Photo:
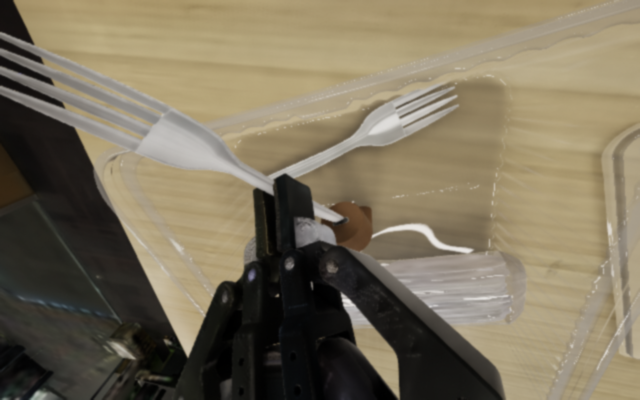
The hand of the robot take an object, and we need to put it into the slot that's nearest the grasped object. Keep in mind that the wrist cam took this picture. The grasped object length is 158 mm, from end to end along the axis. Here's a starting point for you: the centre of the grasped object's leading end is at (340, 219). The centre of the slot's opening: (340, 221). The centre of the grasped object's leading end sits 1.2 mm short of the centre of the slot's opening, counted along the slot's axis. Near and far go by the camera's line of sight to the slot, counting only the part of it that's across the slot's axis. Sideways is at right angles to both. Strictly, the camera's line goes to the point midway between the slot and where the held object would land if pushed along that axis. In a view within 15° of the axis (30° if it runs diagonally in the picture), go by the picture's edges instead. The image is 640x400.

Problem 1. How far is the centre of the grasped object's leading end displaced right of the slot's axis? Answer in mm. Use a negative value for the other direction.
+0.6

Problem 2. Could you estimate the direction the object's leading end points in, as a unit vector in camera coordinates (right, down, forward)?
[0.59, 0.31, 0.74]

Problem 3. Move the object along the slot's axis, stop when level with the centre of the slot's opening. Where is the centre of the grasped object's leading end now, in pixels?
(340, 220)

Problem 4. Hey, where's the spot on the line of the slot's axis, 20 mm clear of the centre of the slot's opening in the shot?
(328, 207)

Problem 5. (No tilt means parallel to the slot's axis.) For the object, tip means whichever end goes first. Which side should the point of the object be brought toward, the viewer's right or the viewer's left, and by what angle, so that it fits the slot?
The viewer's left, 12.9°

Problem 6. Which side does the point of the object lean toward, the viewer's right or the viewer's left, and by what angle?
The viewer's right, 12.9°

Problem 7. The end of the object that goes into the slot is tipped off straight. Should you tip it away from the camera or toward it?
toward

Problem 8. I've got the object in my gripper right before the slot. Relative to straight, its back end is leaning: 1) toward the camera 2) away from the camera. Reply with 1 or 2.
1

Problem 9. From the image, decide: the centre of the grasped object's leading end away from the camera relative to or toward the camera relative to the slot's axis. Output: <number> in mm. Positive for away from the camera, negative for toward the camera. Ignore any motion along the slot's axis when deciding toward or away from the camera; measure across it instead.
+0.2
